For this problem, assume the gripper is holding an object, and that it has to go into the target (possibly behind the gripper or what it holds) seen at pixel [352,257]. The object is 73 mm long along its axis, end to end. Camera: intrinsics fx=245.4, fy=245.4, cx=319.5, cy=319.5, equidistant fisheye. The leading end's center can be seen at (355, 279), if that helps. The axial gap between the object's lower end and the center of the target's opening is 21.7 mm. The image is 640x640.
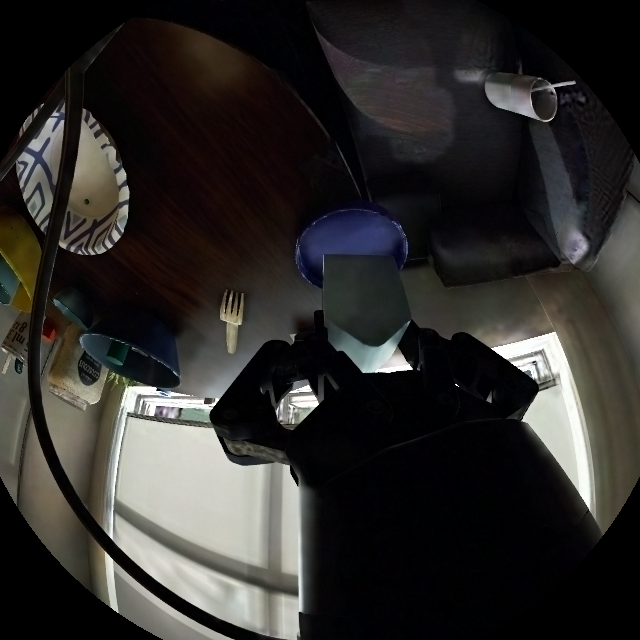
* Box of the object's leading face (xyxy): [321, 253, 394, 300]
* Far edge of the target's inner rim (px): (357, 293)
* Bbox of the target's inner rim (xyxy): [297, 209, 405, 293]
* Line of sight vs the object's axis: 46 degrees
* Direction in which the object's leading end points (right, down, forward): [-0.02, -0.82, 0.57]
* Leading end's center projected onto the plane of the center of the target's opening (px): (352, 260)
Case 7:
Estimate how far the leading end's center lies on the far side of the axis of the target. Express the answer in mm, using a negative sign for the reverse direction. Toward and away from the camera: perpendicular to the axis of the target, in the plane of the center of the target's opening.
4
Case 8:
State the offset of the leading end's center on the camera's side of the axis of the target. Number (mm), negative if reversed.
-4
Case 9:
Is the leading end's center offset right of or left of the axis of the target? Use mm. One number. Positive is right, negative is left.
0
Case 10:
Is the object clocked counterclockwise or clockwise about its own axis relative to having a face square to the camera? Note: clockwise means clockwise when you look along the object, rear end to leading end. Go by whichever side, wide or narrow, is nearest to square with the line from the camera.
Clockwise
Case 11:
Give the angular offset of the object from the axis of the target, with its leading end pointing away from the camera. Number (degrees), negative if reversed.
0
